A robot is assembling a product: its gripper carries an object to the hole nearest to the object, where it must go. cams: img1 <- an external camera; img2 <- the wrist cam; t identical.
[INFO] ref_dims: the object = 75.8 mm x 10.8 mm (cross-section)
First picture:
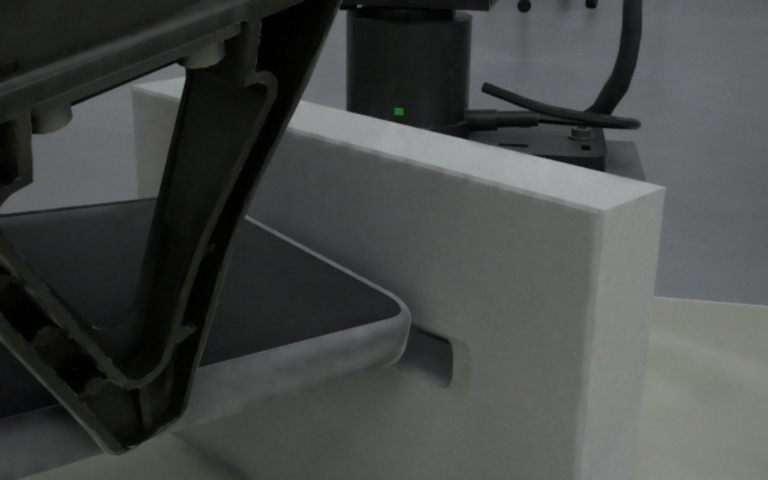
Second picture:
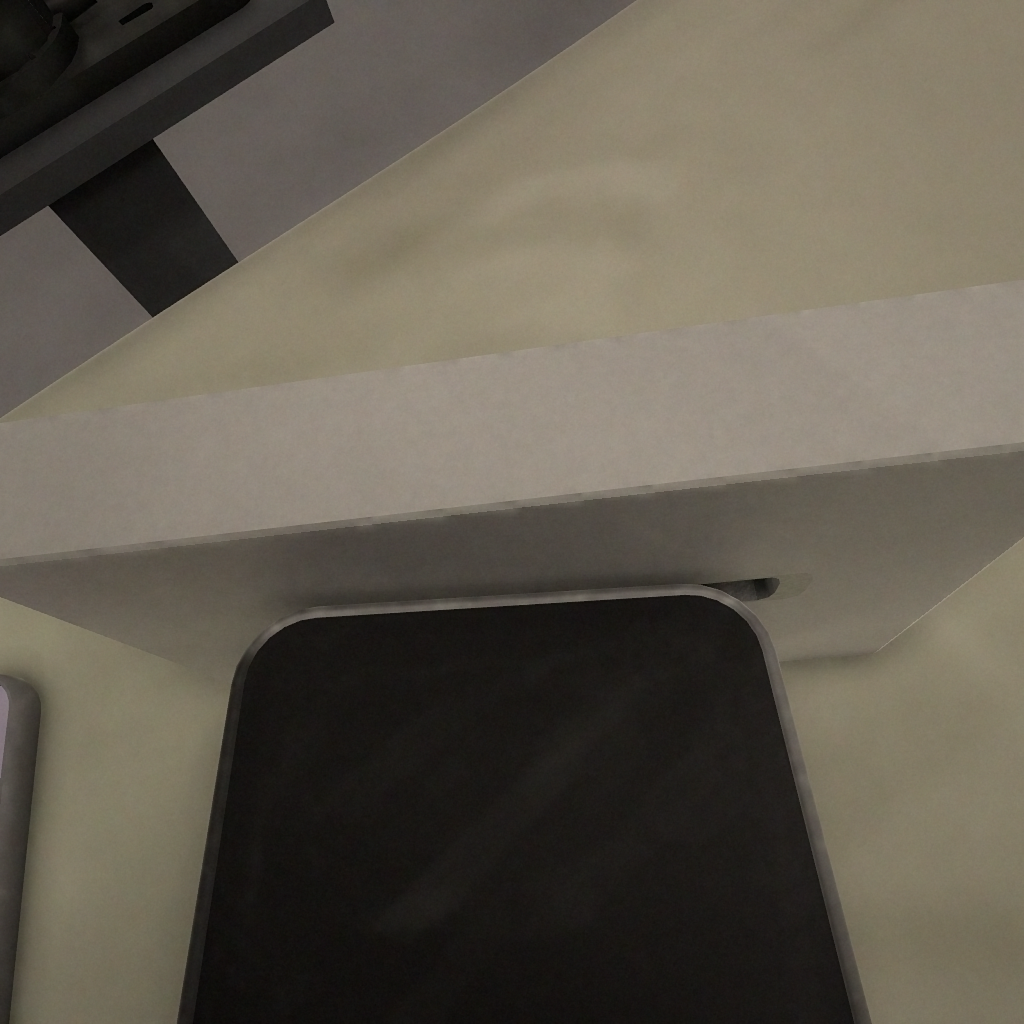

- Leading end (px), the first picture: (305, 266)
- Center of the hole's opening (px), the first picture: (323, 313)
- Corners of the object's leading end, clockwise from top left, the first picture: (219, 197), (414, 301), (404, 346), (213, 237)
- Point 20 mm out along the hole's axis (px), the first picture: (255, 339)
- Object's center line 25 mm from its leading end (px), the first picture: (218, 283)
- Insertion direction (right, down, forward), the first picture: [0.69, -0.23, 0.69]
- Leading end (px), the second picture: (501, 603)
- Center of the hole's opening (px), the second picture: (536, 610)
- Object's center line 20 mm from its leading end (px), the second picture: (507, 738)
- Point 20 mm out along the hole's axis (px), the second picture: (544, 737)
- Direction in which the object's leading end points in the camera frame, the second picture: [-0.05, -0.85, 0.53]
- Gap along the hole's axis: 2 mm
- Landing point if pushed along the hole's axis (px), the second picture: (500, 593)
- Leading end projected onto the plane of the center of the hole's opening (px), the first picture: (310, 265)

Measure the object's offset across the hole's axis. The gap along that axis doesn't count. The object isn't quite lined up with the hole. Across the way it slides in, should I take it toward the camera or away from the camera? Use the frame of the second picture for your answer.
away

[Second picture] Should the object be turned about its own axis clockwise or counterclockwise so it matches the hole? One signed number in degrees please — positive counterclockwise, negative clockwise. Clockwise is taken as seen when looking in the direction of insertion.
+7

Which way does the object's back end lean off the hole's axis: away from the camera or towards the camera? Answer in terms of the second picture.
Towards

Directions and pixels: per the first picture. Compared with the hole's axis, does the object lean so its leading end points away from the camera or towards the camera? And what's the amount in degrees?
4° away

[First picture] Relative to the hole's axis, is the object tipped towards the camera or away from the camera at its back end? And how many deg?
4° towards
